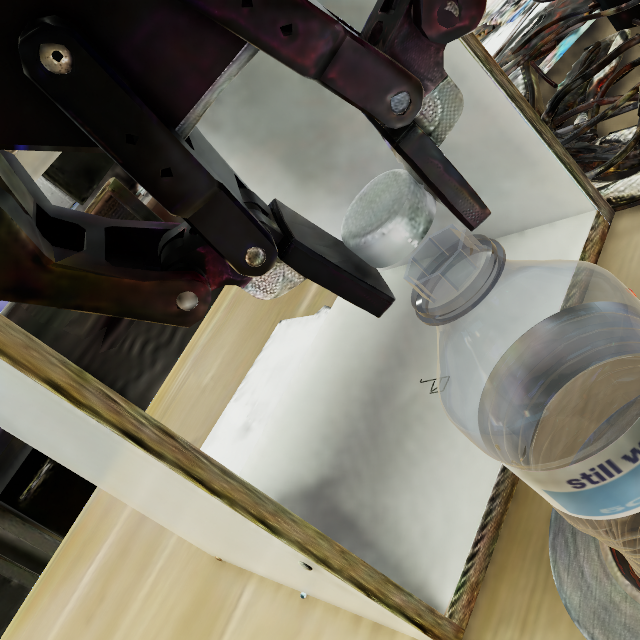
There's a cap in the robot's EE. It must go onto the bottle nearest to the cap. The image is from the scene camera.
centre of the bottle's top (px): [434, 253]
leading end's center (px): [399, 228]
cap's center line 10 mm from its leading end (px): [374, 207]
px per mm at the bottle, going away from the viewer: 1.7
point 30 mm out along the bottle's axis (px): [358, 176]
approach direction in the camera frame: [0.70, 0.60, 0.39]
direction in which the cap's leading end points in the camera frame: [0.72, 0.50, 0.48]
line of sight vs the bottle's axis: 63.9 deg
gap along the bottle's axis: 8.3 mm
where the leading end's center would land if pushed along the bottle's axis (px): [418, 248]
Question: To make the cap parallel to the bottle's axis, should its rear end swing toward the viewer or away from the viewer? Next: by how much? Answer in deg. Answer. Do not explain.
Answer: away, 6.7 deg
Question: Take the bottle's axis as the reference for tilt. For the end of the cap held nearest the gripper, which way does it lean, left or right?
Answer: left
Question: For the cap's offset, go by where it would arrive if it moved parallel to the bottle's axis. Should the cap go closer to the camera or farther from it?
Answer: Closer
